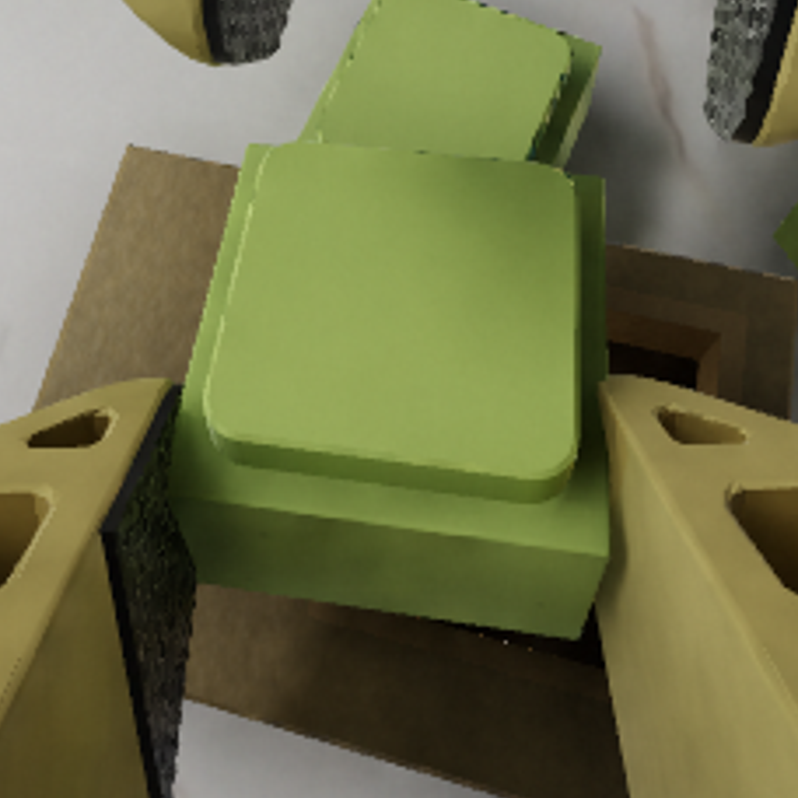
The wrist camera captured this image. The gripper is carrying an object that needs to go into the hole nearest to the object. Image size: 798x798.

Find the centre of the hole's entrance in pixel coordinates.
[535, 459]
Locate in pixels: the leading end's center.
[402, 423]
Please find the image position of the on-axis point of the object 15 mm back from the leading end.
[402, 343]
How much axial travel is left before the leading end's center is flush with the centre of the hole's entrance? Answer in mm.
Can't tell exactly when looking along the axis: roughly 1 to 14 mm. A look from the side would help.
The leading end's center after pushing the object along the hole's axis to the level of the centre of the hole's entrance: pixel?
[408, 441]
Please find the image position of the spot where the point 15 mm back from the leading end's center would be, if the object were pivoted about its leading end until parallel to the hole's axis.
[391, 393]
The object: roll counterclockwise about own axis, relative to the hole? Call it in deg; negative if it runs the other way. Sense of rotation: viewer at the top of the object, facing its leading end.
6.7
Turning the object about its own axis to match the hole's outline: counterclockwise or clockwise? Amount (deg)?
6.7° clockwise
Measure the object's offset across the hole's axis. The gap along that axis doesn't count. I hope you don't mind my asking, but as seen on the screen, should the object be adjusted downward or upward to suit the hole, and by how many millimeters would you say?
Downward, 1.8 mm
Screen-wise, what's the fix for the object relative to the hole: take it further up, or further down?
Take it further down on the screen.
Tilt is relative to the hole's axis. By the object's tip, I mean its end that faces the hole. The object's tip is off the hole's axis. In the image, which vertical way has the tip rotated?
Down
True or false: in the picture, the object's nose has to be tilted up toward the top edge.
True
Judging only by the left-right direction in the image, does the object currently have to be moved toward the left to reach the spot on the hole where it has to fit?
No
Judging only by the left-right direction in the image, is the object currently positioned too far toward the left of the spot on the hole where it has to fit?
Yes
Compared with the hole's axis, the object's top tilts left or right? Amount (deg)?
3.7° right
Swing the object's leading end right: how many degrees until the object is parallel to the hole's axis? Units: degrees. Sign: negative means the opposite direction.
3.7
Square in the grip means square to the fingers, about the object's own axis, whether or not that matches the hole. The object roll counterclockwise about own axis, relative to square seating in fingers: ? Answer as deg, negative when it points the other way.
-8.2
